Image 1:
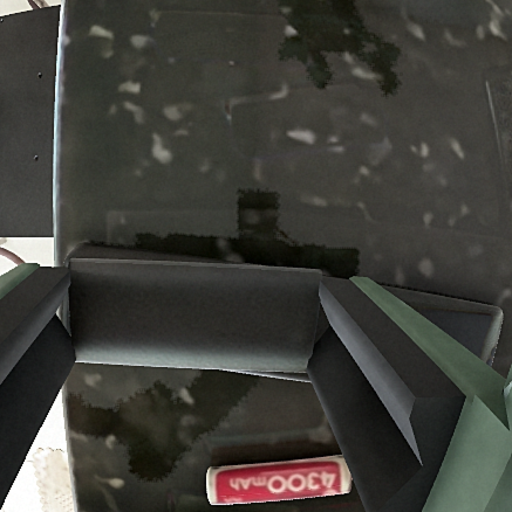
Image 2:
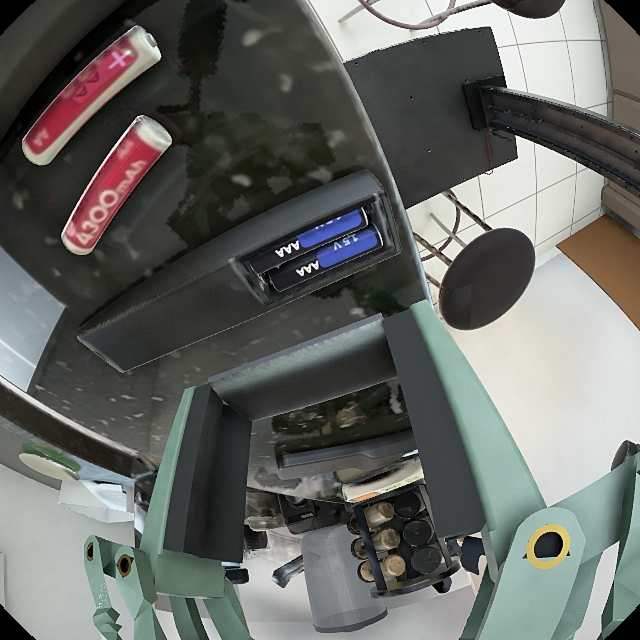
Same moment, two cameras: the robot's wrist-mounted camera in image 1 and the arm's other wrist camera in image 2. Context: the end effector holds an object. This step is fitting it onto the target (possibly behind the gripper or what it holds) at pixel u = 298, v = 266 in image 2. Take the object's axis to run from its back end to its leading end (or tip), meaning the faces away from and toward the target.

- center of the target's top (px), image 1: (175, 317)
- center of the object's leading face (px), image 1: (193, 316)
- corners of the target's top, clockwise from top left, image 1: (62, 255), (309, 289), (292, 380), (57, 342)
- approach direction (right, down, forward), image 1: [0.14, -0.22, 0.96]
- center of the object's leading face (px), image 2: (305, 375)
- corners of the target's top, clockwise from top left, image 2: (184, 284), (388, 188), (404, 254), (227, 332)
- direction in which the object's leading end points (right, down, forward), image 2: [-0.05, -0.64, 0.77]
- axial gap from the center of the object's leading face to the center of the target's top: 36.3 mm
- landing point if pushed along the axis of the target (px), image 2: (287, 296)
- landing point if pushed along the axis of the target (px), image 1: (209, 289)
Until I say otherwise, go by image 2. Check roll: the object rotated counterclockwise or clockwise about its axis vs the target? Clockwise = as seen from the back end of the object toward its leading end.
counterclockwise
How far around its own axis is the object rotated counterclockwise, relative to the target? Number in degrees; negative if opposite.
4
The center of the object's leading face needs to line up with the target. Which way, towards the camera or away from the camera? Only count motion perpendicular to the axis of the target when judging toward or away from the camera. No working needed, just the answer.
towards
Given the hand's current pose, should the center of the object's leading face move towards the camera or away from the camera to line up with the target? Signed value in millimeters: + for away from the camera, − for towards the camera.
-11.8
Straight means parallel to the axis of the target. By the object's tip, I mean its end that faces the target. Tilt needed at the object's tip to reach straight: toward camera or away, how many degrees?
Toward, 6°
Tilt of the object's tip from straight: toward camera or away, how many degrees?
Away, 6°
